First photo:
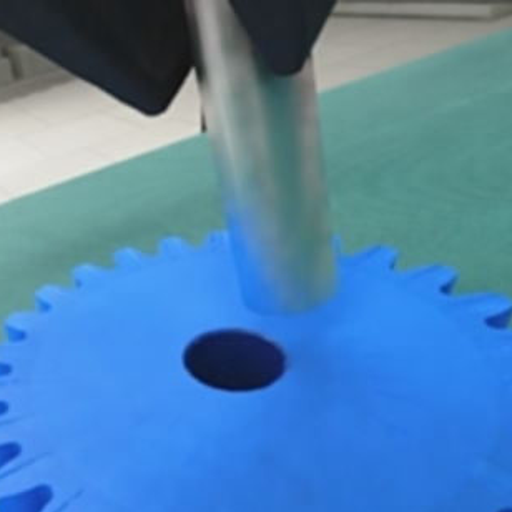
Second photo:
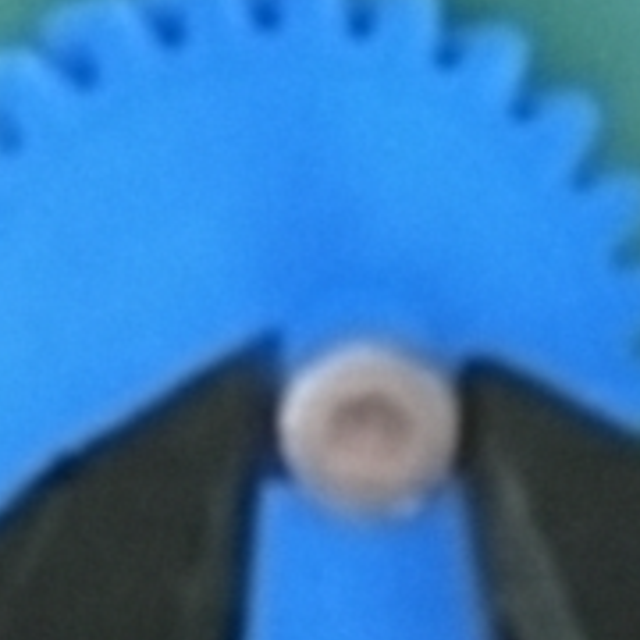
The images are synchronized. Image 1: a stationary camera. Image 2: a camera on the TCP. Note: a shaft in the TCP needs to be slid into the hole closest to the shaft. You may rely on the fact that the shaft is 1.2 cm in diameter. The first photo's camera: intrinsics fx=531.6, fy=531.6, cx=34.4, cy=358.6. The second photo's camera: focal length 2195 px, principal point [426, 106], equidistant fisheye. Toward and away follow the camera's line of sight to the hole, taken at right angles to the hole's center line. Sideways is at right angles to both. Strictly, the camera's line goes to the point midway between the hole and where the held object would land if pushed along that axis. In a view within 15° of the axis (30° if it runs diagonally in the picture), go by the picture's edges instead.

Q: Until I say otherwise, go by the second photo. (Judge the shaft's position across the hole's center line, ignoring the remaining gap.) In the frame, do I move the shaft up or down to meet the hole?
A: down
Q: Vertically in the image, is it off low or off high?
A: High
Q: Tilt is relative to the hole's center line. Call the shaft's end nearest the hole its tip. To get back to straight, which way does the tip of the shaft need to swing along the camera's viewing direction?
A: Toward the camera
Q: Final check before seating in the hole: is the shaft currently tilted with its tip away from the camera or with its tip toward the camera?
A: It is tilted with its tip 13° away from the camera.
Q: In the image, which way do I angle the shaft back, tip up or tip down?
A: Tip down
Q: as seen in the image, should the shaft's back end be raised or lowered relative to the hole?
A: it should be raised.
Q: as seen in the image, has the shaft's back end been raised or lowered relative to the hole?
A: it's been lowered.
